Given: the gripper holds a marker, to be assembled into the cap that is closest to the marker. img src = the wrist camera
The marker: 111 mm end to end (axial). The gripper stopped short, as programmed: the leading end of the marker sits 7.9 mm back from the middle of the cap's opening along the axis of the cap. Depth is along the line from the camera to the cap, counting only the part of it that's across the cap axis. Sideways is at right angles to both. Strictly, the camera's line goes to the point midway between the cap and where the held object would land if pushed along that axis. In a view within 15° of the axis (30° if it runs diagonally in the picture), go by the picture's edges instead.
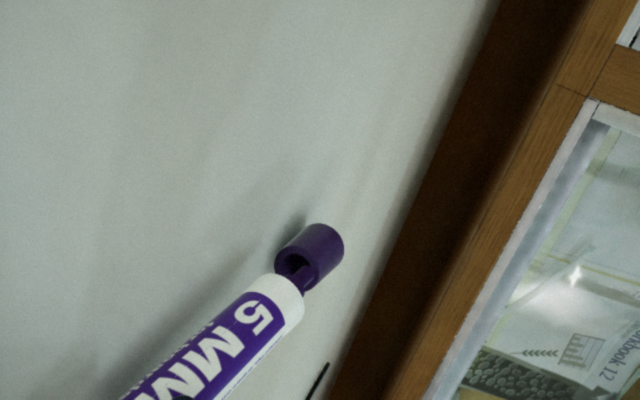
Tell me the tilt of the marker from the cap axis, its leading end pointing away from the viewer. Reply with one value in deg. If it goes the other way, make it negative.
-10
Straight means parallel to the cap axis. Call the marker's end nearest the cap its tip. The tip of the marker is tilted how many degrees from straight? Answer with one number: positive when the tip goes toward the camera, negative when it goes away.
+10°
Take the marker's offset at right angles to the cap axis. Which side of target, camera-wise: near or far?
Near.
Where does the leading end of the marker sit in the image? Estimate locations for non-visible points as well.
(310, 269)
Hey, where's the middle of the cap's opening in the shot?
(296, 269)
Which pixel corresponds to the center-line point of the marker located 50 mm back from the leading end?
(211, 363)
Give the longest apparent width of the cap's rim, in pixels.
34 px
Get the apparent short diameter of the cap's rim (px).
28 px
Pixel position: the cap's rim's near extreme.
(306, 259)
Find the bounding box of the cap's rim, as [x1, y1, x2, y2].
[280, 254, 311, 285]
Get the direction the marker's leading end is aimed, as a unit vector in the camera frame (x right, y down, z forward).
[0.46, -0.35, 0.82]
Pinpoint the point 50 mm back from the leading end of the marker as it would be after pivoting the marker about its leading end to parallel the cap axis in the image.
(231, 346)
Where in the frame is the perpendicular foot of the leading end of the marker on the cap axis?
(286, 278)
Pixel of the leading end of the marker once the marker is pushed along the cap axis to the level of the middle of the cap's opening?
(319, 260)
